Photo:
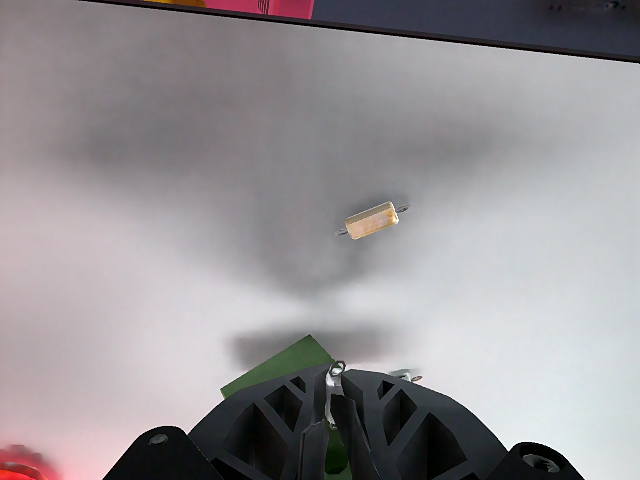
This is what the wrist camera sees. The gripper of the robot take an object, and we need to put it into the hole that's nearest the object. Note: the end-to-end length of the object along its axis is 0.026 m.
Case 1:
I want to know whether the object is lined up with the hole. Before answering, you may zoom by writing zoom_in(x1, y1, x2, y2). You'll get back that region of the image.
zoom_in(250, 290, 440, 480)
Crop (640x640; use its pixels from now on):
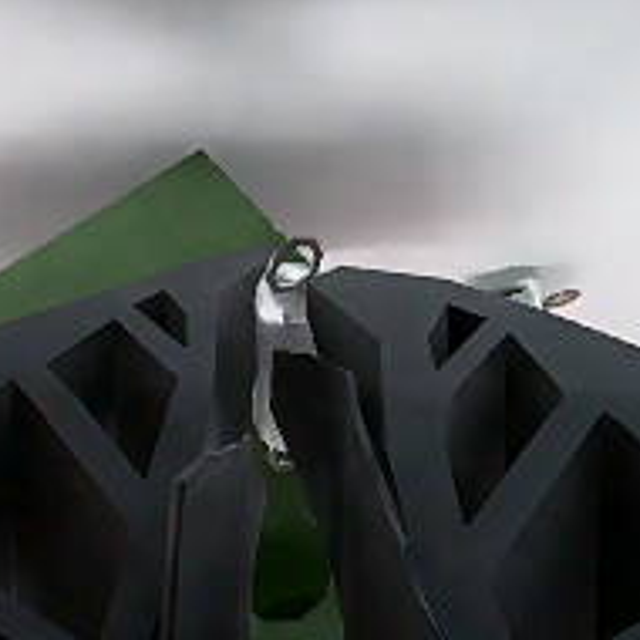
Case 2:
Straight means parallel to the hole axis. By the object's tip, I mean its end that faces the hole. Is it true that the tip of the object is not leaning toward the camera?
No
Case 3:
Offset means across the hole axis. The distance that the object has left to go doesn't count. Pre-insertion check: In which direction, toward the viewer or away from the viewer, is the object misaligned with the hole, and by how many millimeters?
Away from the viewer, 7 mm
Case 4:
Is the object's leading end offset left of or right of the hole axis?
right
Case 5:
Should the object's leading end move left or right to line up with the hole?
left
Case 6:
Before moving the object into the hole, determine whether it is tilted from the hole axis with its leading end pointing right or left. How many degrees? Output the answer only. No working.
8° left
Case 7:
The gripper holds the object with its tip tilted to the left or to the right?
The tip is tilted to the left.
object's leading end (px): (294, 468)
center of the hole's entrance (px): (280, 564)
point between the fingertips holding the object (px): (293, 346)
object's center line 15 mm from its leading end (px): (294, 342)
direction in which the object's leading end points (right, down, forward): [0.02, 0.93, 0.36]
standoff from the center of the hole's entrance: 2 mm
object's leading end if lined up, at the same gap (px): (277, 551)
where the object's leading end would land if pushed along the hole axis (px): (297, 481)
